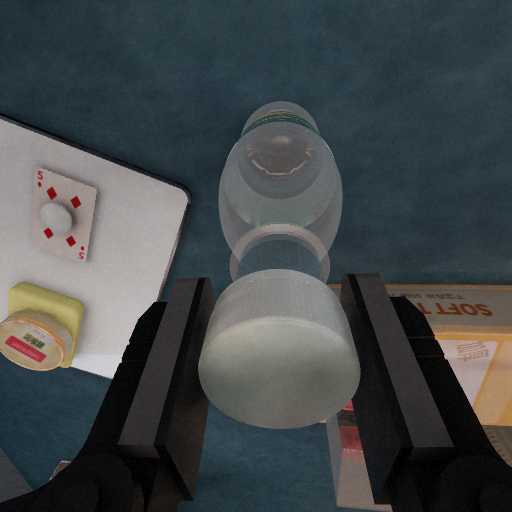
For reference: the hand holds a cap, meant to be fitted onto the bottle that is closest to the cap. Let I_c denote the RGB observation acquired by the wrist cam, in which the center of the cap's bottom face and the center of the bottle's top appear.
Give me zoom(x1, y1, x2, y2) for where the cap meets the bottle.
zoom(200, 210, 420, 430)
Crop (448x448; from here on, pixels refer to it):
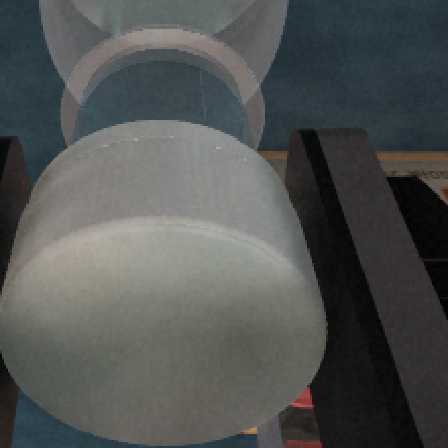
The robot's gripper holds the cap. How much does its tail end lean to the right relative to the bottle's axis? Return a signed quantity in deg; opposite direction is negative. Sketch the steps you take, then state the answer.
Leading end at x=158, y=231
10 mm back along its center line: x=159, y=297
If it were straight, that would be at x=157, y=297
The difference has a component of 1.3 px to the right
At about 9.82 px/mm, that's 1.3 / 9.82 = 0.1 mm
Its tail end leans asin(0.1 / 10) = 1° that way, so its leading end points to the left
Final answer: 1
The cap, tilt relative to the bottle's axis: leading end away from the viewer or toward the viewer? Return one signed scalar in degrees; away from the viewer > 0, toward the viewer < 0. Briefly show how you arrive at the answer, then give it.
If it were straight, the cap would be seen about 42° from end-on
It's seen about 42° from end-on
Its tail end leans 42 - 42 = 0°
Final answer: 0
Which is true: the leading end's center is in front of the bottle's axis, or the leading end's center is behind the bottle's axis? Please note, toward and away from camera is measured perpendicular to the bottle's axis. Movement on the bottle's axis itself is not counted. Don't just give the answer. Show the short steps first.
Leading end at x=158, y=231, bottle at x=161, y=190
Gap along the axis ≈ 11.0 mm
Pushed straight on, it lands at x=158, y=173
Its miss has a component of 17.8 px toward the viewer
Scale that way ≈ 6.12 px/mm
Offset = 17.8 / 6.12 = 2.9 mm
Final answer: In front
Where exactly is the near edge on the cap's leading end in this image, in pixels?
x=158, y=118
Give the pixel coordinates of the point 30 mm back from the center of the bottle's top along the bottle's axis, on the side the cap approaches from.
x=161, y=394
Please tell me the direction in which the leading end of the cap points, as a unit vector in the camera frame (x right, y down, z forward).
[0.05, -0.50, 0.87]
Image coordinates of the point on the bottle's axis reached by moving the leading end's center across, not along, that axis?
x=161, y=249
